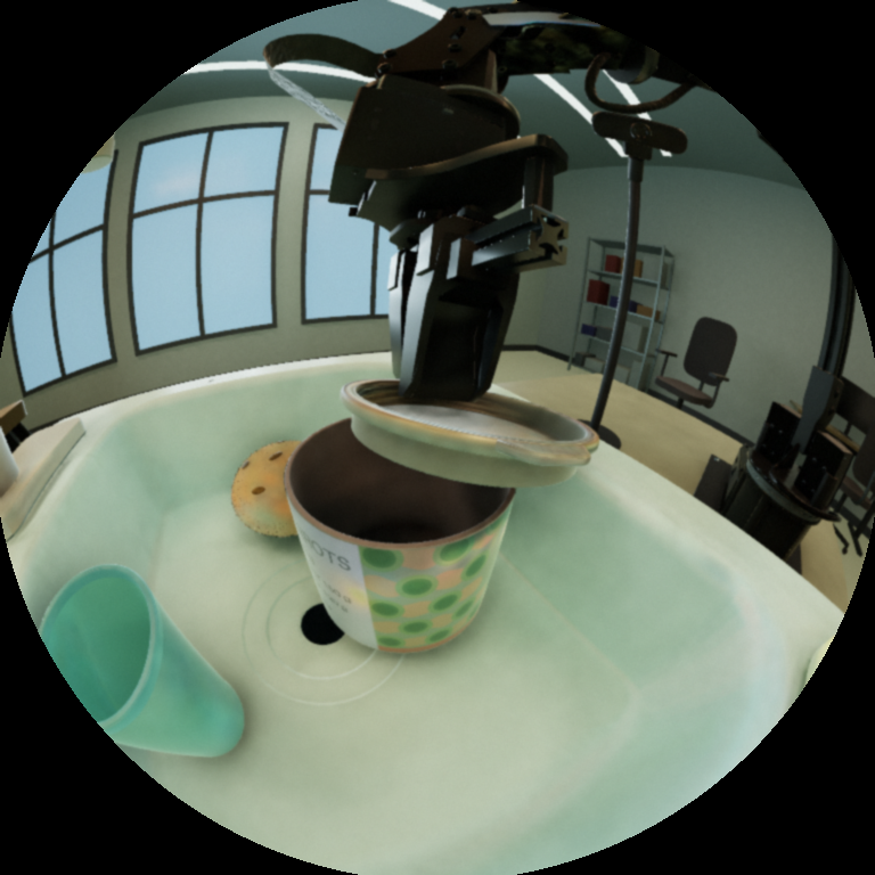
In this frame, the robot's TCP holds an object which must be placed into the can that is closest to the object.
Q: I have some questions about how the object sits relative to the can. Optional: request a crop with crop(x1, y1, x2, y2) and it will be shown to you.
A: crop(200, 210, 730, 740)
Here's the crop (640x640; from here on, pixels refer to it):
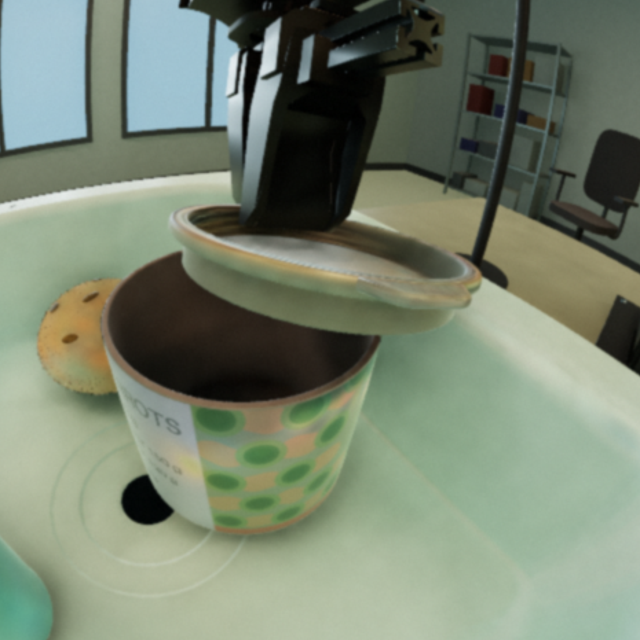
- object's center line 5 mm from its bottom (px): (325, 251)
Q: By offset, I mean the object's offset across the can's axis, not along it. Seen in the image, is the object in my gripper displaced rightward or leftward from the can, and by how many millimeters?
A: Rightward, 16.7 mm
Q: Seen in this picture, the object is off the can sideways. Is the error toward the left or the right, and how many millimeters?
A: Toward the right, 16.7 mm
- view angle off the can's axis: 57.1°
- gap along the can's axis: 7.7 mm
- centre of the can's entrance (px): (241, 300)
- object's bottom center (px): (320, 274)
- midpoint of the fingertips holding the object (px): (278, 224)
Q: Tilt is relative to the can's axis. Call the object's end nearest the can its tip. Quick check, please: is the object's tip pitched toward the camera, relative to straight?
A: Yes
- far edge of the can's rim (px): (255, 245)
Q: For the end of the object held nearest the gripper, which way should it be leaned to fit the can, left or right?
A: left
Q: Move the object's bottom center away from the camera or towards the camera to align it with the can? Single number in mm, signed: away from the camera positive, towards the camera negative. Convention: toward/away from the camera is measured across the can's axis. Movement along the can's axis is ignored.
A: -0.8
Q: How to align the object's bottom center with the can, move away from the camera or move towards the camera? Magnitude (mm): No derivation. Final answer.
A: towards, 0.8 mm
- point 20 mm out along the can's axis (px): (243, 215)
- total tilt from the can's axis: 13.1°
